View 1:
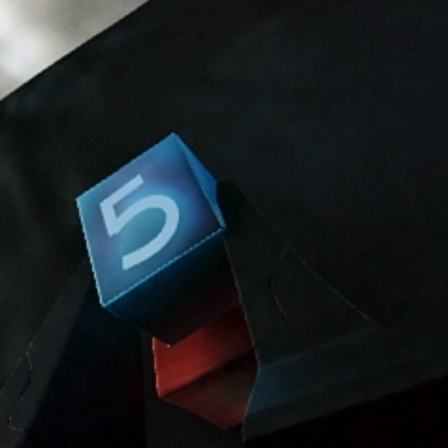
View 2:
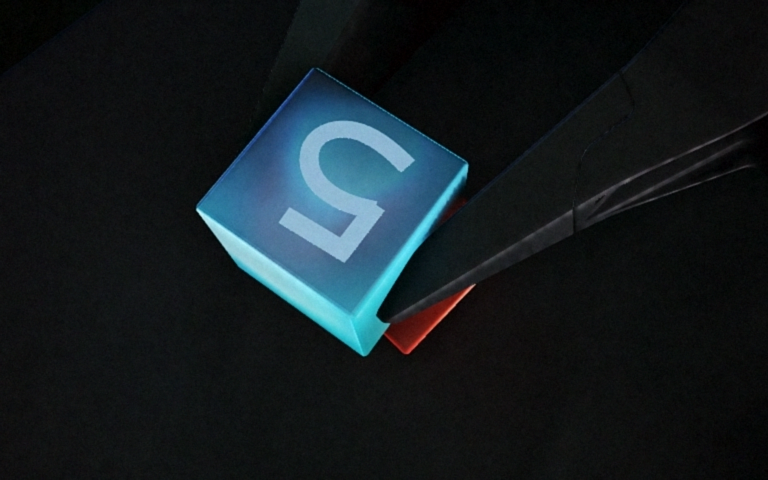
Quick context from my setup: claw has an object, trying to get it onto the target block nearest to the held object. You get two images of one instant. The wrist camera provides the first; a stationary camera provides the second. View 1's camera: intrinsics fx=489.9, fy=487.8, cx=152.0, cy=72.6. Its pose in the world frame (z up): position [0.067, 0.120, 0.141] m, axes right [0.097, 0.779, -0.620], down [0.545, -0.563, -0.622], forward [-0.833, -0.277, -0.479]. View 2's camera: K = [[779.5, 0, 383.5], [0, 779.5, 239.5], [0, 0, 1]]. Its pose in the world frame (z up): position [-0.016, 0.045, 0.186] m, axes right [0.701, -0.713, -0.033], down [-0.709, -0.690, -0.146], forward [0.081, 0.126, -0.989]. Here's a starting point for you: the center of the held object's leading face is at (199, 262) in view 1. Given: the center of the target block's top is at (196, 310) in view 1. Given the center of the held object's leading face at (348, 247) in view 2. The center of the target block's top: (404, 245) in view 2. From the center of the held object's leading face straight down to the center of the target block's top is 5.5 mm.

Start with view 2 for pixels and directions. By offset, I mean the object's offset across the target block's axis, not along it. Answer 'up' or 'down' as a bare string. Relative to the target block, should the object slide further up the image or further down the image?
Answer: up
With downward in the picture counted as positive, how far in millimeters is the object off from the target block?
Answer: +1.1 mm
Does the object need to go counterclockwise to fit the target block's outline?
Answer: No
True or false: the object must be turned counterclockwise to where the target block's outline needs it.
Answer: False
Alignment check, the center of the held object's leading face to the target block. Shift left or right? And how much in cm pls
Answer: 1.04 cm right
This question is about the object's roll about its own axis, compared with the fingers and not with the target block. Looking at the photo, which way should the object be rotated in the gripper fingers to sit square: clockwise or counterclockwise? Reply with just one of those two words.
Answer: clockwise
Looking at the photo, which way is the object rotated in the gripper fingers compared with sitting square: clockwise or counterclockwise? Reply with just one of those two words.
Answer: counterclockwise
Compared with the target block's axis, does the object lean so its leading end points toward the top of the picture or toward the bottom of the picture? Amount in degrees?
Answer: 11 degrees down
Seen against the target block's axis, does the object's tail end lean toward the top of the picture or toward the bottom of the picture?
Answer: up
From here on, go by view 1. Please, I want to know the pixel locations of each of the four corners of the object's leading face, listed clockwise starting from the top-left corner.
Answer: (136, 246), (223, 188), (276, 281), (170, 348)
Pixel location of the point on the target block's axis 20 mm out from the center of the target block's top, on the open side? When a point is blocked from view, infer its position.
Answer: (147, 277)
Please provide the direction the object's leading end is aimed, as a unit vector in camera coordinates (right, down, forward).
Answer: [0.49, 0.62, 0.61]
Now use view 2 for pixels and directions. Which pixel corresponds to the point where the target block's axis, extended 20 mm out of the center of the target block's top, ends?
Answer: (403, 228)
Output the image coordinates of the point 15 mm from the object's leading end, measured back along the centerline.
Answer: (341, 219)
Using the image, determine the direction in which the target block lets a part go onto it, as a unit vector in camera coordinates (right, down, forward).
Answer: [0.03, 0.15, 0.99]
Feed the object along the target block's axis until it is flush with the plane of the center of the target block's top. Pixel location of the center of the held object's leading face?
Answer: (350, 251)
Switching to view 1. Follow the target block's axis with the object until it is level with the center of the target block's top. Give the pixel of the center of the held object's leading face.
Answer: (211, 271)
